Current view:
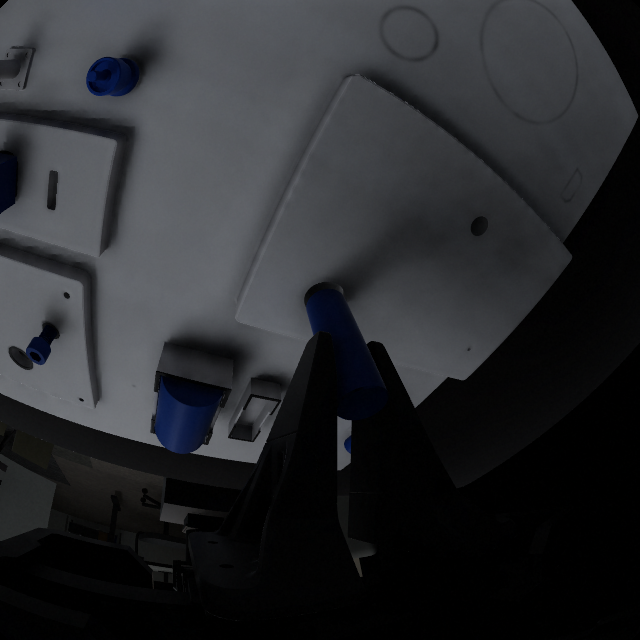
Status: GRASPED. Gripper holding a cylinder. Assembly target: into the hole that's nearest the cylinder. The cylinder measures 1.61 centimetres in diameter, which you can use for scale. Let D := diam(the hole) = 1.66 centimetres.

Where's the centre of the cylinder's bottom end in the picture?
[325, 305]

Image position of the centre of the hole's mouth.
[324, 299]

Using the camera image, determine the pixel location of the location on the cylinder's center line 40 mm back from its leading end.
[353, 380]

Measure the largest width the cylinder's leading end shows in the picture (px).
40 px

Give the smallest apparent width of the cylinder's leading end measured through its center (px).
32 px

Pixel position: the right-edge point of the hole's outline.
[344, 294]

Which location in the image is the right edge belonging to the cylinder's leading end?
[345, 299]

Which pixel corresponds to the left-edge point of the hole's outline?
[304, 304]

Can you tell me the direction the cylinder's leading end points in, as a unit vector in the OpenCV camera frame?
[-0.20, -0.61, 0.77]

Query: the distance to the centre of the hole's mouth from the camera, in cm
12.7 cm

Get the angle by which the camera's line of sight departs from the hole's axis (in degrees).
38 deg

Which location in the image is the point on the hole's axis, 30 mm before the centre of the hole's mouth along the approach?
[337, 351]

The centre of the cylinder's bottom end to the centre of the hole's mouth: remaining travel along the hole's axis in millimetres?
4.8 mm

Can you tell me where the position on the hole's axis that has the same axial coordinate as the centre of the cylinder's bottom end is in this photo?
[326, 306]

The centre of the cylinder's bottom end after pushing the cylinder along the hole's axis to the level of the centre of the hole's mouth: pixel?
[324, 298]

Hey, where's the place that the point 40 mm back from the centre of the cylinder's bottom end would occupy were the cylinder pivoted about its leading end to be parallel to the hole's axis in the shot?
[345, 384]

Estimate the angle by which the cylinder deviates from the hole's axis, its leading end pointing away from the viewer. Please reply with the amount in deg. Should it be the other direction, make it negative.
+1

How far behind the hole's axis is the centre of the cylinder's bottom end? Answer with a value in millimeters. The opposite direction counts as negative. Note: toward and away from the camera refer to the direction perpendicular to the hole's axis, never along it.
-0.5

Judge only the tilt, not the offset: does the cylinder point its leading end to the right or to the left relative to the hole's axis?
Left
